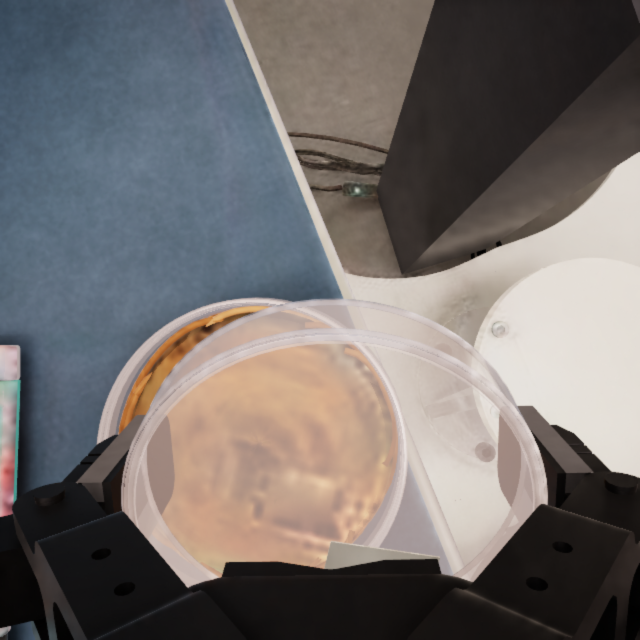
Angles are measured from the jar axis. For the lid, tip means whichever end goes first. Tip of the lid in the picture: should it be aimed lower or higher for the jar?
lower

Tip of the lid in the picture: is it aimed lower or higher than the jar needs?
higher

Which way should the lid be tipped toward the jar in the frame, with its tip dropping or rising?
dropping

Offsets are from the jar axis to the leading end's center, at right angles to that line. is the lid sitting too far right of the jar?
yes

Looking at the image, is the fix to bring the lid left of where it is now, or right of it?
The fix is to bring it left.

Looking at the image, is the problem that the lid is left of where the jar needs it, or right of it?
It's right of it.
